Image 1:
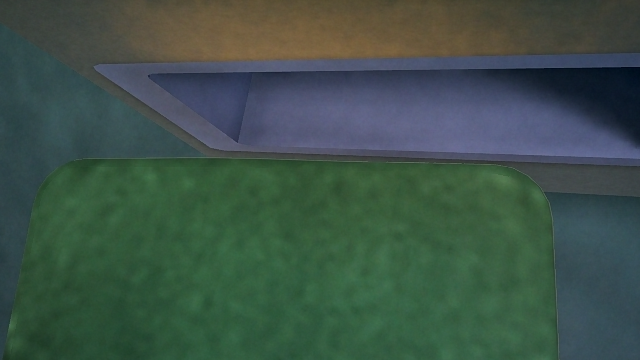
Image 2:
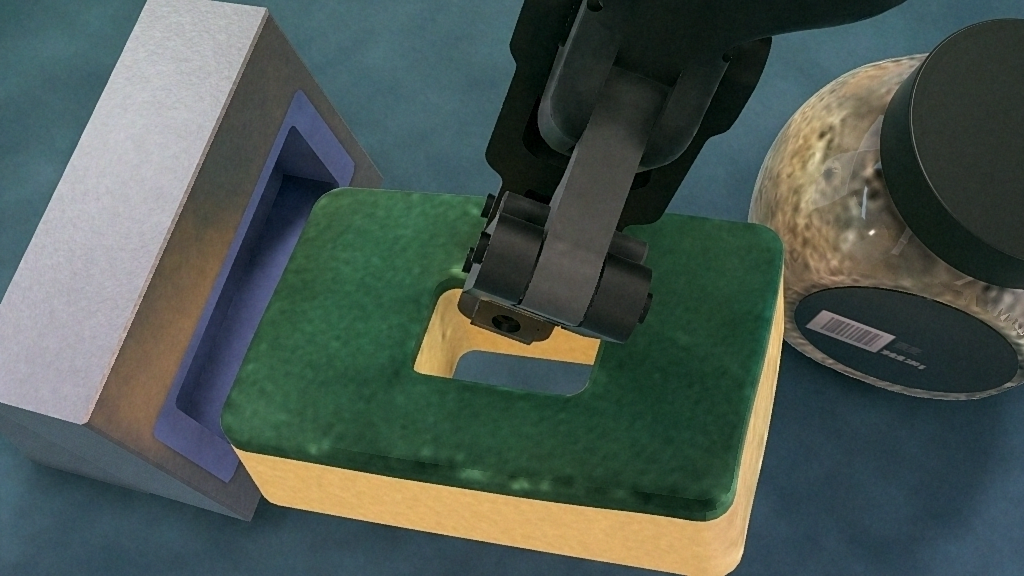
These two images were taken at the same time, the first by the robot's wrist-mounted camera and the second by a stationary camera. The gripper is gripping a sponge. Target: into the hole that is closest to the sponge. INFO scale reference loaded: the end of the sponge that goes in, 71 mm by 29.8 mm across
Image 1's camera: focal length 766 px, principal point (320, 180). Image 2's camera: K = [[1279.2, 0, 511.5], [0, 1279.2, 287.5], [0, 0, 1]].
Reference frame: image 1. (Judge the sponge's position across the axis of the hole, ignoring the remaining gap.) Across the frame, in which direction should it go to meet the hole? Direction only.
right
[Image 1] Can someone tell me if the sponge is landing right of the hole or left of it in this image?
It's landing left of it.
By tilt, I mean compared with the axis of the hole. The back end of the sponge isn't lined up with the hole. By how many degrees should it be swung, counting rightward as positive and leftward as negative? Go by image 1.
-6°
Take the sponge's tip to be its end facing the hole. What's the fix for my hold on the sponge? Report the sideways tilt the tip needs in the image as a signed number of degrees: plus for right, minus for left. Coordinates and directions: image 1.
6°
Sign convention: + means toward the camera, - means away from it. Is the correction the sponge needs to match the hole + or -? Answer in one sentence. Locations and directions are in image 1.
The correction is +.
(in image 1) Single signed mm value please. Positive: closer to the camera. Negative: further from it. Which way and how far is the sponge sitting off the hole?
-1.5
